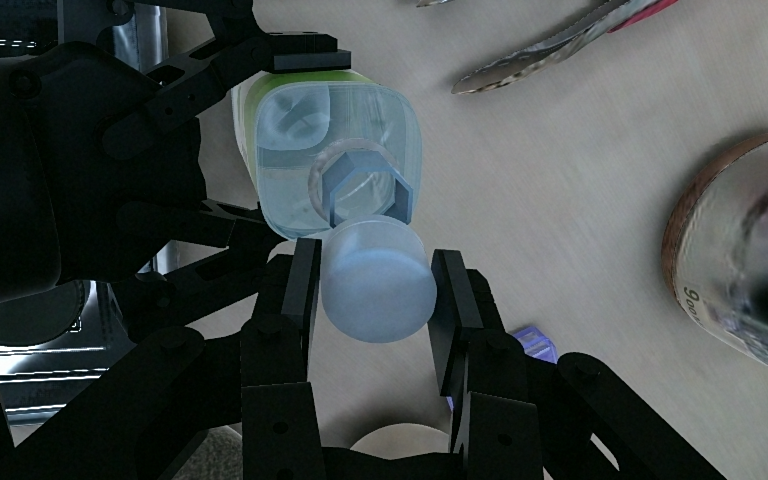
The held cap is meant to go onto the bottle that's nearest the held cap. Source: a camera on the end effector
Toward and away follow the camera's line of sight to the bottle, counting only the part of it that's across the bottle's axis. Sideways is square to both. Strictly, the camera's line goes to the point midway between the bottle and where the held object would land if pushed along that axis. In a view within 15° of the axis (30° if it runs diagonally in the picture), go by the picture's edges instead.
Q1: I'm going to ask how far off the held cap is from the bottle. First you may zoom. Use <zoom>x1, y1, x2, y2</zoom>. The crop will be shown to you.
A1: <zoom>270, 150, 510, 390</zoom>
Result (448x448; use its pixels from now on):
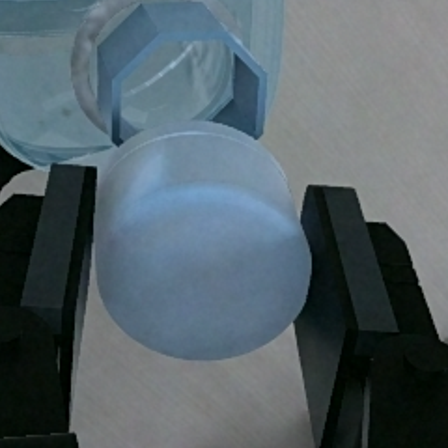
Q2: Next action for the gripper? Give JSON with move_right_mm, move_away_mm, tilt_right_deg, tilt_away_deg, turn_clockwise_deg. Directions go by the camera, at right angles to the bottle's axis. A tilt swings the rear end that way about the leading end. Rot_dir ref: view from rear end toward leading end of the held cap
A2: {"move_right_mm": 7.1, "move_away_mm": -11.6, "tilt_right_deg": 13, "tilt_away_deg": 0, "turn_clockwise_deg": 0}
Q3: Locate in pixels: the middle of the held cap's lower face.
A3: (191, 207)
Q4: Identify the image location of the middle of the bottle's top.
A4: (189, 108)
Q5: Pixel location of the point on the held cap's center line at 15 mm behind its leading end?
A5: (192, 261)
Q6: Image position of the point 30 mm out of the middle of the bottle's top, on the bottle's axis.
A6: (235, 187)
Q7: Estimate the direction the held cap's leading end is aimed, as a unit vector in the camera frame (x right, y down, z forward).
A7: [-0.03, -0.50, 0.86]
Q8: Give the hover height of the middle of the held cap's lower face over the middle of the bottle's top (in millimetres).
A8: 8.9
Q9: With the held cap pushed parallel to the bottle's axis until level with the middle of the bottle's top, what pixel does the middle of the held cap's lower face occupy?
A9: (180, 183)
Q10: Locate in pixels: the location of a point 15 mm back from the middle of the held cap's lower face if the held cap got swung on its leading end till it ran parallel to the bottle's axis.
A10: (213, 252)
